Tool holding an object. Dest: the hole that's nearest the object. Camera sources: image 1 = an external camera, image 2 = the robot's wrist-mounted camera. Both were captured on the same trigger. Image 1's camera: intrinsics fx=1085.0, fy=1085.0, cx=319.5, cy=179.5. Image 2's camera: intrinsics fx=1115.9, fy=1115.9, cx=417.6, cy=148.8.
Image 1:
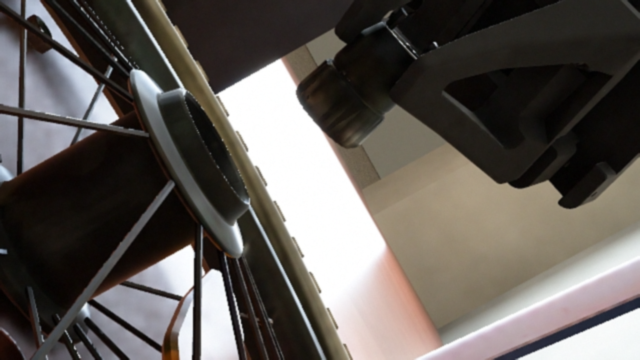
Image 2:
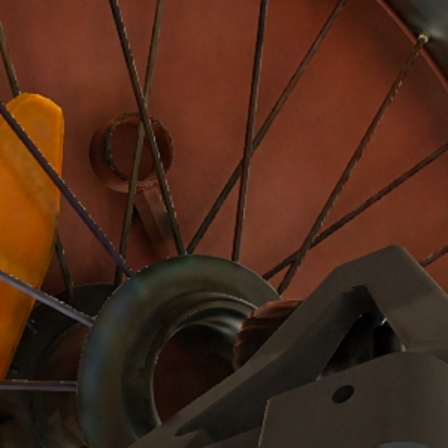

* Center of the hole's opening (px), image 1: (216, 147)
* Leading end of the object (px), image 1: (322, 121)
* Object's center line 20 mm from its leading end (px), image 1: (375, 71)
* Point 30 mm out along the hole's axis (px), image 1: (311, 94)
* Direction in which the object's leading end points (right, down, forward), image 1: [-0.72, 0.66, 0.21]
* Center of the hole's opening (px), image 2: (224, 382)
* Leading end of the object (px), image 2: (267, 363)
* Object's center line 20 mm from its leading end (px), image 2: (349, 354)
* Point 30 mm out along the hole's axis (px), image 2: (303, 374)
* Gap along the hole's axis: 29 mm
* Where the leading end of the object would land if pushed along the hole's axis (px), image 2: (193, 372)
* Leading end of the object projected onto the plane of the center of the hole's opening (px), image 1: (231, 171)
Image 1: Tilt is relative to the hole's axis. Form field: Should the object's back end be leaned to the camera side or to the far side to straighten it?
The back end should be leaned 8° to the far side.
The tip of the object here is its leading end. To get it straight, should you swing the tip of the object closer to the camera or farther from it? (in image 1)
closer
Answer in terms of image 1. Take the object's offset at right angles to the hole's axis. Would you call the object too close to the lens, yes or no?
No
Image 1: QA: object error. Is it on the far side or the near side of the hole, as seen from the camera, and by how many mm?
Far side, 1 mm
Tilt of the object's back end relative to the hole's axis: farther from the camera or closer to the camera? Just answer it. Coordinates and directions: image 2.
Farther
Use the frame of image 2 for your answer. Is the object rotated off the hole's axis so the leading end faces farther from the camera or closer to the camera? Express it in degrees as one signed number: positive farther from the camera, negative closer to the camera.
-16
